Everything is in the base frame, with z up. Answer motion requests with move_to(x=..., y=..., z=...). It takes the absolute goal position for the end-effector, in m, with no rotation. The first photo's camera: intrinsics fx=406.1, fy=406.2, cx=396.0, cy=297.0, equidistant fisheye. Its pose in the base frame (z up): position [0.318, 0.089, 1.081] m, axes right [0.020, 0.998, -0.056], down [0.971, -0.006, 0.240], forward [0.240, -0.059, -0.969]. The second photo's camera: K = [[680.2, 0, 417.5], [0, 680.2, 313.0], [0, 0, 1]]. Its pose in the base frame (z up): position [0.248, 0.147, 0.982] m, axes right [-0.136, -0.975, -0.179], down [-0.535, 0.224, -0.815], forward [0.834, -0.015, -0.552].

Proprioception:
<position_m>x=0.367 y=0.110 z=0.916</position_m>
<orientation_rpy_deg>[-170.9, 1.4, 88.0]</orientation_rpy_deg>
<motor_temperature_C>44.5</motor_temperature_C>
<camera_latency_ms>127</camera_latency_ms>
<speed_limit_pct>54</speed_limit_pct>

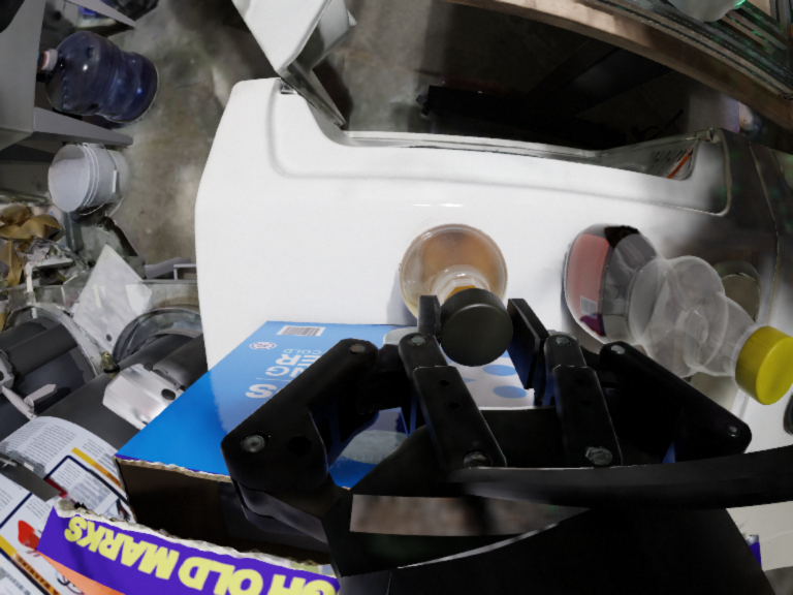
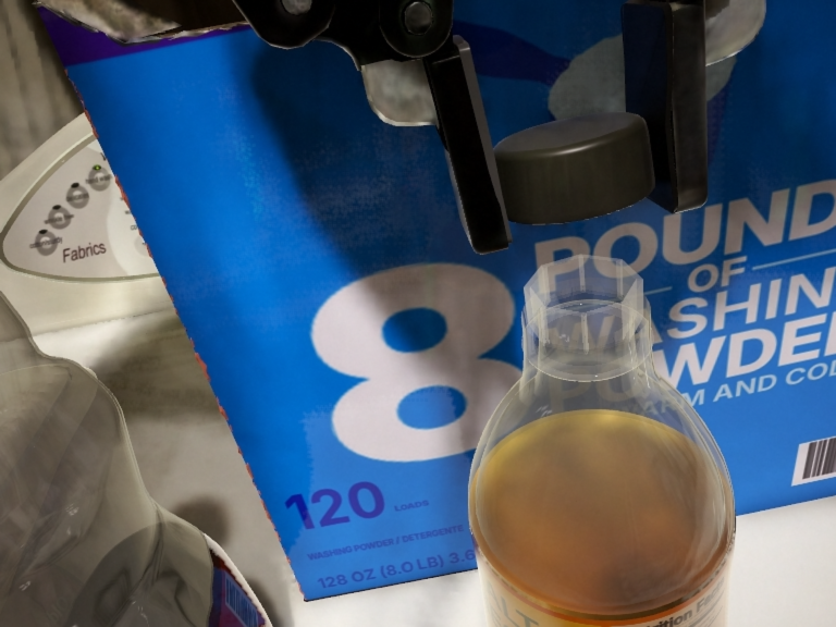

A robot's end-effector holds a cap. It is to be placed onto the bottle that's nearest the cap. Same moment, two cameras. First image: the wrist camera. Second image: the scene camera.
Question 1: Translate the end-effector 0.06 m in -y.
move_to(x=0.367, y=0.050, z=0.916)
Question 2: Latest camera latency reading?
127 ms
